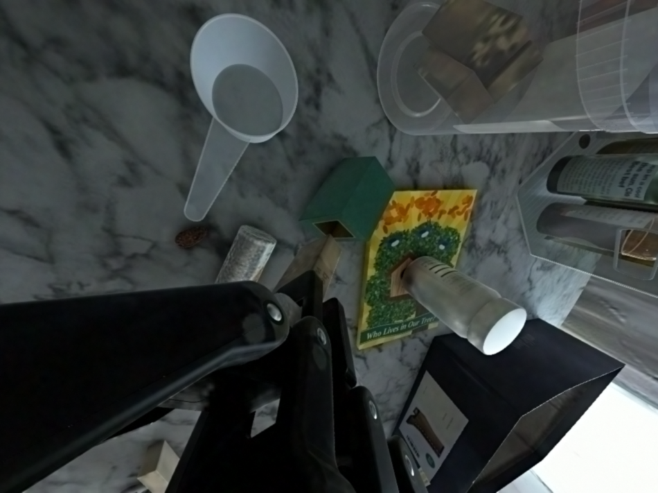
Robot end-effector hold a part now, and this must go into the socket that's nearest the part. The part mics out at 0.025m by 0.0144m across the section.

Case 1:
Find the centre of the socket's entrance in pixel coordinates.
(332, 230)

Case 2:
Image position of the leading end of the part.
(321, 248)

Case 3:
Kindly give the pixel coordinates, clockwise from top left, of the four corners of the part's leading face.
(301, 246), (330, 232), (342, 250), (313, 261)

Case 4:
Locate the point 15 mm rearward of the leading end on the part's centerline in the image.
(314, 262)

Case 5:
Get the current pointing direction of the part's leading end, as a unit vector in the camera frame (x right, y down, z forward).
[0.27, -0.57, 0.78]

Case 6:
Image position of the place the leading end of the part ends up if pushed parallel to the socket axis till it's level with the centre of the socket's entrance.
(332, 230)

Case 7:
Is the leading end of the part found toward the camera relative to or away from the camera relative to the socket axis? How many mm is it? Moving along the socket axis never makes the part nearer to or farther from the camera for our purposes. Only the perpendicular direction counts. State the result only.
Away, 1.3 mm

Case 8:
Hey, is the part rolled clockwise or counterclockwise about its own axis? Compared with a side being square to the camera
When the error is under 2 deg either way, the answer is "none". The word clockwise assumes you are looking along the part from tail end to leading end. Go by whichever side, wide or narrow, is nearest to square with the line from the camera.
Clockwise

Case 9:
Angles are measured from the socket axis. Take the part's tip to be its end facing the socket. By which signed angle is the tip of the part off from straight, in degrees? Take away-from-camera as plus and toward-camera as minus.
+32°

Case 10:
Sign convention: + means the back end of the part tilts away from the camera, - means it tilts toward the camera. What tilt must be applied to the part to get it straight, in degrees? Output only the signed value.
+32
